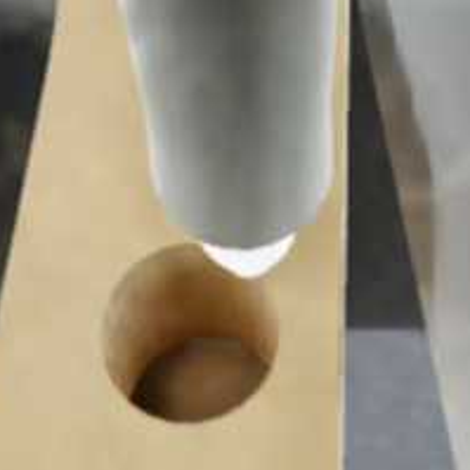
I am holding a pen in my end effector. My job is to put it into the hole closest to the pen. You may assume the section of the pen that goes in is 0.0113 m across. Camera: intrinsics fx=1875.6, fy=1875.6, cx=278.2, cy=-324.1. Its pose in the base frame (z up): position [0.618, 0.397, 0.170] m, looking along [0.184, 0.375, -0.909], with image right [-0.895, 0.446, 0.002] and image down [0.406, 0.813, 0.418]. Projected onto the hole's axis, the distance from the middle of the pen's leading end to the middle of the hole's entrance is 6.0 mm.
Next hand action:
Tilt the pen's back end 4° farther from the camera, pivoting on its leading end. Move the pen 5.0 mm left and 2.7 mm closer to the camera. Then slide it straight in.

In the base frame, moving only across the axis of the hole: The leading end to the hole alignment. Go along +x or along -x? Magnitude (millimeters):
+x, 4.8 mm

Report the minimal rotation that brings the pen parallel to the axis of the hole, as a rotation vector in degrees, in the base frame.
[3, -1, 1]

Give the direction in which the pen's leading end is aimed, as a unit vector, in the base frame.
[0.37, 0.78, -0.51]

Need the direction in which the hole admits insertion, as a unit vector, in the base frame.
[0.37, 0.81, -0.46]

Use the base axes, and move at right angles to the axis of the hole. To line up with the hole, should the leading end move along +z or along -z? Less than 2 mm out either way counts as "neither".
+z
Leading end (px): (249, 251)
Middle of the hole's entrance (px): (189, 330)
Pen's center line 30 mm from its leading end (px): (235, 84)
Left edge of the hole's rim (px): (100, 346)
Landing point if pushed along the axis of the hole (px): (252, 282)
